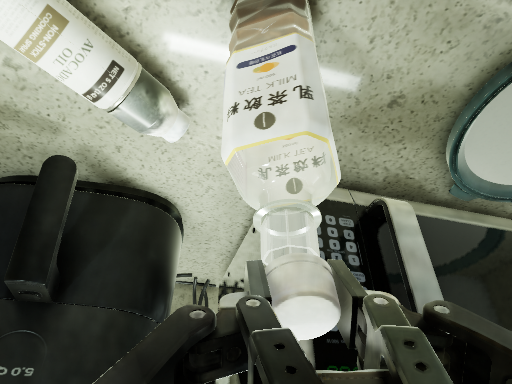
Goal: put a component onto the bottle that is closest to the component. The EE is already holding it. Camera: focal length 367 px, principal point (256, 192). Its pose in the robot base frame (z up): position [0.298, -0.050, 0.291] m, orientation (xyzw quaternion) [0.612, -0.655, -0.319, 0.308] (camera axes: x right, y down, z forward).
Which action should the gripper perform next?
Tilt the component's back end 4 deg to the left and 16 deg away from the viewer, pivoting on its leading end. Move the component 0.0020 m to the left and 0.0031 m toward the viewer. Then guide it straight on.
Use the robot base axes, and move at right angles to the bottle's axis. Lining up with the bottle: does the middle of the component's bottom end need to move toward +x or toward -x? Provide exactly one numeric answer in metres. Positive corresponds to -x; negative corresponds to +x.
-0.0030
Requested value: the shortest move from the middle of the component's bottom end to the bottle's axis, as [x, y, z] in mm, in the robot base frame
[3.0, 2.2, 0.0]
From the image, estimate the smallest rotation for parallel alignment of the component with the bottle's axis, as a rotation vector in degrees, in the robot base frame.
[-3, -16, 0]
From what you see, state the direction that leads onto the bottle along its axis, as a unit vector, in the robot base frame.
[0.00, 0.00, -1.00]
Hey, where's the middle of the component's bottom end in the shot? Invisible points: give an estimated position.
(296, 276)
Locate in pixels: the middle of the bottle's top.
(290, 259)
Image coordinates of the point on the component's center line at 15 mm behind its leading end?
(301, 305)
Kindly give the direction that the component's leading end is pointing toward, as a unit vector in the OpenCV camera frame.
[-0.05, -0.59, 0.80]
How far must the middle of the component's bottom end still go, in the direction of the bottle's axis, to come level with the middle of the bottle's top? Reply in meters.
0.0073 m
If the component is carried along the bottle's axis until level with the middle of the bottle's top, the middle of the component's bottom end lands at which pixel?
(294, 262)
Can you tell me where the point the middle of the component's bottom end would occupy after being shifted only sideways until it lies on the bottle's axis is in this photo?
(291, 274)
